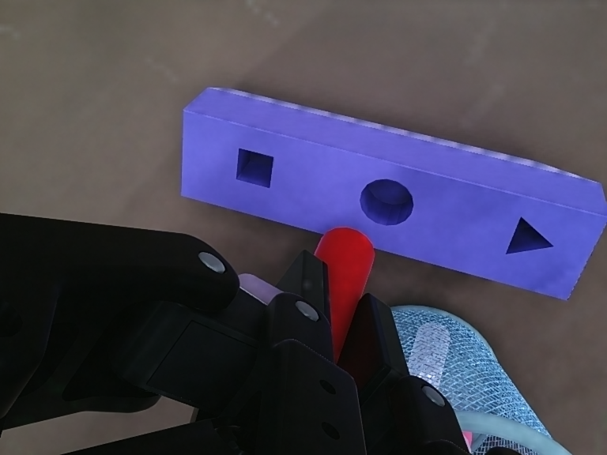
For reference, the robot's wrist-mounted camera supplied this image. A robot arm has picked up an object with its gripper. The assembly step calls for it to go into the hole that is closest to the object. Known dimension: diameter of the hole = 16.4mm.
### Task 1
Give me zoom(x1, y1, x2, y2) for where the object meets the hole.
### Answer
zoom(250, 110, 460, 320)
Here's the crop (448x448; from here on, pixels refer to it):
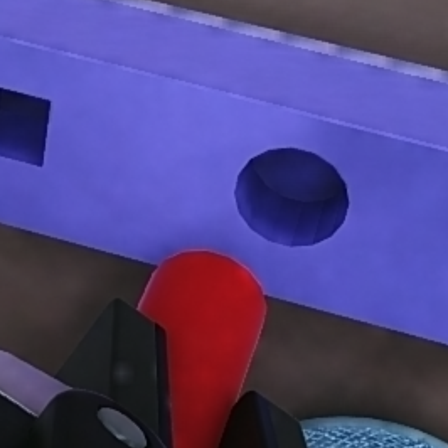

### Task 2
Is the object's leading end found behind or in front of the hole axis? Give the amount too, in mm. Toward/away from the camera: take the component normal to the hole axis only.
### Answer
In front, 1.5 mm

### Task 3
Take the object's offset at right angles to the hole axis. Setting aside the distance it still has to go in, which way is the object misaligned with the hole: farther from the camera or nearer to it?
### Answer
Nearer

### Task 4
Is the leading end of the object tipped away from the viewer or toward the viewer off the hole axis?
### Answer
Toward

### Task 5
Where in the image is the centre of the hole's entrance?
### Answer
[291, 198]

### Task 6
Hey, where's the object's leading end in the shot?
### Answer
[210, 290]

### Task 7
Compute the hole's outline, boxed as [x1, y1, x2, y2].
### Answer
[235, 148, 348, 246]

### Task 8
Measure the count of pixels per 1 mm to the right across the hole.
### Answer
7.0

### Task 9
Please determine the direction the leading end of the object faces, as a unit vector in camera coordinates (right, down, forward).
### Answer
[0.31, -0.63, 0.71]

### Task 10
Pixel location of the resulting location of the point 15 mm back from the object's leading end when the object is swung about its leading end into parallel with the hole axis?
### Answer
[184, 361]

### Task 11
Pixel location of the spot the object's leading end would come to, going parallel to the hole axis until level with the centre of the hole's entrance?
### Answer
[252, 176]
